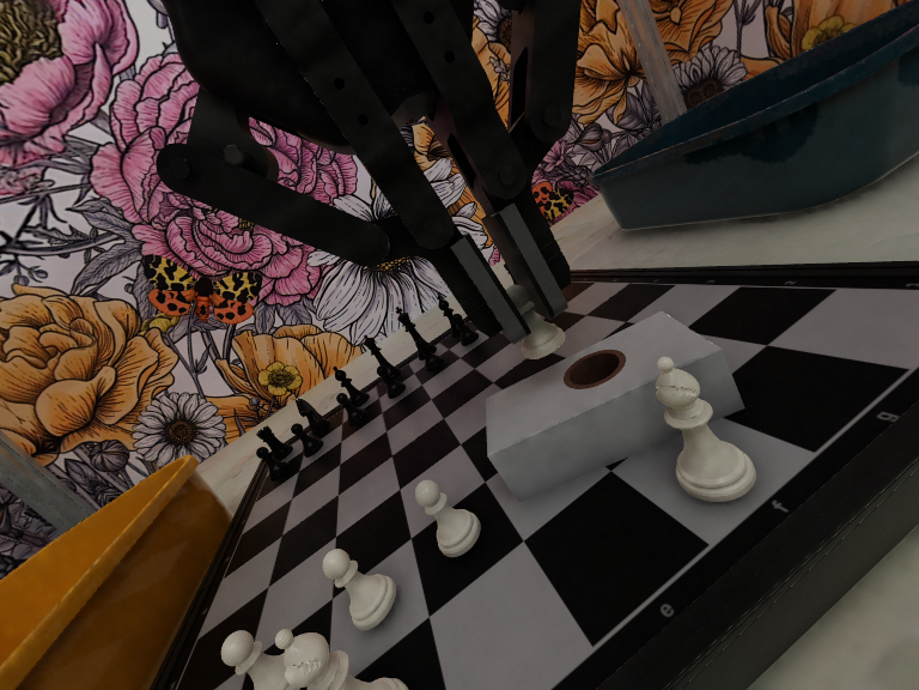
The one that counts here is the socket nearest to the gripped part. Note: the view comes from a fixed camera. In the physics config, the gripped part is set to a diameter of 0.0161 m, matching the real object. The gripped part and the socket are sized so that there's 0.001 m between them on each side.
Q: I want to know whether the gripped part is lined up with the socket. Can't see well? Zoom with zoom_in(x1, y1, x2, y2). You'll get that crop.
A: zoom_in(480, 270, 670, 460)
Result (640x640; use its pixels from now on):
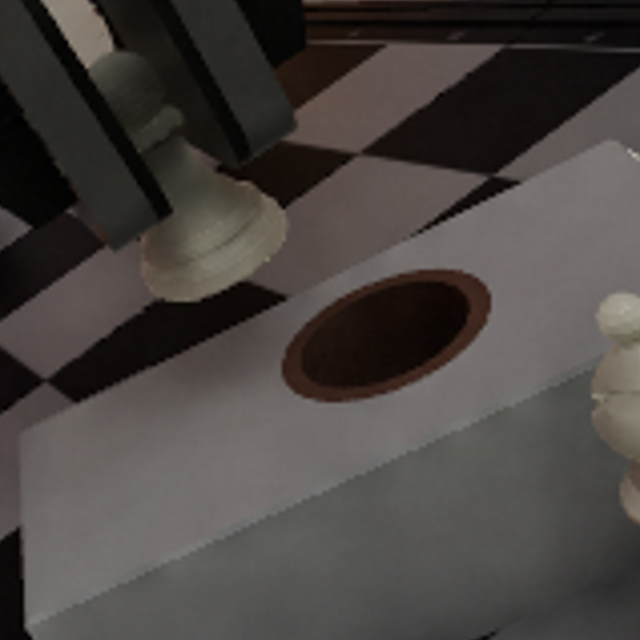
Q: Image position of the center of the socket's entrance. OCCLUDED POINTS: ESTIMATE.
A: (382, 332)
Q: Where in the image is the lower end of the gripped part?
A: (220, 259)
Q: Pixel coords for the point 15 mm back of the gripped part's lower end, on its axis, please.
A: (153, 145)
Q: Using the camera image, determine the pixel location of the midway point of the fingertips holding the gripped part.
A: (143, 115)
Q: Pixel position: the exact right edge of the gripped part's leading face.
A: (289, 222)
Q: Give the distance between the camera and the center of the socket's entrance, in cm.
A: 14.2 cm
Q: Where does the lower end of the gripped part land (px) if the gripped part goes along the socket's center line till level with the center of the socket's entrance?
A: (275, 358)
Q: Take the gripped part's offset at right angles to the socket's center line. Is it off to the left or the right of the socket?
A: left
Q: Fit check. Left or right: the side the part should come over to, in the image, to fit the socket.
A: Right
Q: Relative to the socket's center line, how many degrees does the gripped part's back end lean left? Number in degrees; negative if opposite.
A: 1
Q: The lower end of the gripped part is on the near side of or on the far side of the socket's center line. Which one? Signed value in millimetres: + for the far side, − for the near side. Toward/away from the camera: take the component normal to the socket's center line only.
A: 5
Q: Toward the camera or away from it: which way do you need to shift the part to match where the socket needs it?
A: Toward
